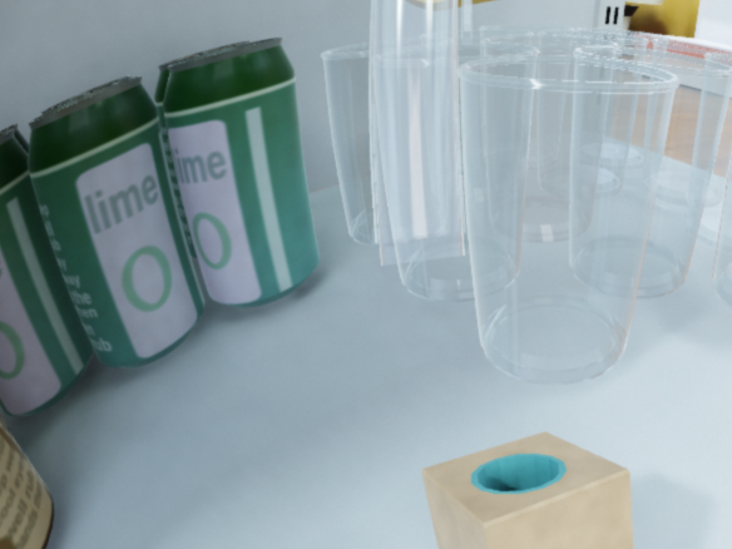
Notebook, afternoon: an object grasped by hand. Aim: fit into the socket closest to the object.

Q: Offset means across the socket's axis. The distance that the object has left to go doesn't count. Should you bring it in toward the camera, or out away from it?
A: Out away from it
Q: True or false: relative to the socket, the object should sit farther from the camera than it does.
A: True
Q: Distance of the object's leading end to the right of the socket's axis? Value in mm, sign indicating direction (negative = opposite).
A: -9.6
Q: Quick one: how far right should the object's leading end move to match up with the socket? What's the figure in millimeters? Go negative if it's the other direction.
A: +9.6
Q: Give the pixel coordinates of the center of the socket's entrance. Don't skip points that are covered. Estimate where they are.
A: (518, 472)
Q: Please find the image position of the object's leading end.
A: (422, 260)
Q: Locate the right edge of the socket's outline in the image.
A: (560, 465)
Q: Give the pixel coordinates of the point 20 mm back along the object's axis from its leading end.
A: (414, 109)
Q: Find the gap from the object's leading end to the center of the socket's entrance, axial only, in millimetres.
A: 31.9
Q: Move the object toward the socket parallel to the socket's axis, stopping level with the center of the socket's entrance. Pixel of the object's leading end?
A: (454, 489)
